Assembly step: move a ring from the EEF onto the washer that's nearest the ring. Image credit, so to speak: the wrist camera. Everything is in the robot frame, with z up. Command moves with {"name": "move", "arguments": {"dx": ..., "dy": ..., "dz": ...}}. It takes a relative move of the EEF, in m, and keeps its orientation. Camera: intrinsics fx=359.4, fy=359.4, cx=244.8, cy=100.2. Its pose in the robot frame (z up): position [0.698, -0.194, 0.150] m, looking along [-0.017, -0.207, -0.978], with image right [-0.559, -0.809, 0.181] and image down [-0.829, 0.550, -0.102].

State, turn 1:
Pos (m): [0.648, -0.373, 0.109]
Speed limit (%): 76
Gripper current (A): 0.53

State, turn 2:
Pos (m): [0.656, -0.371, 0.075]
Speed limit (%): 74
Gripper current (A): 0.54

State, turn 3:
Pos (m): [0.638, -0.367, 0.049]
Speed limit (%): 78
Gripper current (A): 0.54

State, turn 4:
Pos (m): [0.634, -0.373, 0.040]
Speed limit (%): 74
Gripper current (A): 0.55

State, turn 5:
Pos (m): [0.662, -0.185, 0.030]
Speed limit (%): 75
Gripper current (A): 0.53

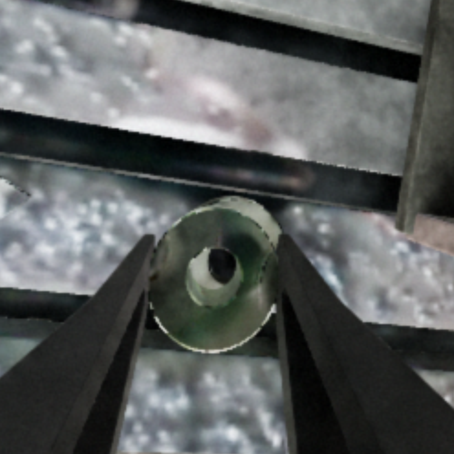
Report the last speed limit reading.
75%

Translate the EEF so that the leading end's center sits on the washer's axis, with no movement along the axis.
{"name": "move", "arguments": {"dx": -0.006, "dy": -0.005, "dz": 0.000}}
